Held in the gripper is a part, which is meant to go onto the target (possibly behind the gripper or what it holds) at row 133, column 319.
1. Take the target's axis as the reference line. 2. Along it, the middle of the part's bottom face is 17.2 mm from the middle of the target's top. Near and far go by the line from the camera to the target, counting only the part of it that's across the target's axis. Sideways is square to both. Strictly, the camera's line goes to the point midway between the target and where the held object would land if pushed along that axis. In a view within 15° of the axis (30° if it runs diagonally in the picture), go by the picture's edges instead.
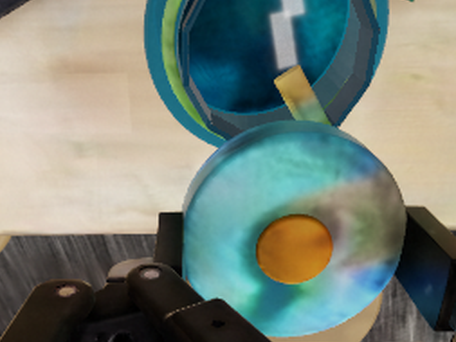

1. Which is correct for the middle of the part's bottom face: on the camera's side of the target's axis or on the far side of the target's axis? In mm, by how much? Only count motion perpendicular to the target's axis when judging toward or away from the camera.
far side, 17 mm
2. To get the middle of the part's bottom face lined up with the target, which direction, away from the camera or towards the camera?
towards
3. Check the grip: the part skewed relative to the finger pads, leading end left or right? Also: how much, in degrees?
0°
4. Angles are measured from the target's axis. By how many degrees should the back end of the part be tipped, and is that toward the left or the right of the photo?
3°, toward the left.
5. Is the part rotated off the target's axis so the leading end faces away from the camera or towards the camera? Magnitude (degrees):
away, 5°
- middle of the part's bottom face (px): (284, 225)
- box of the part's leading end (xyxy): [179, 118, 390, 314]
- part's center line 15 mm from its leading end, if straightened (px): (291, 249)
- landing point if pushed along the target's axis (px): (277, 203)
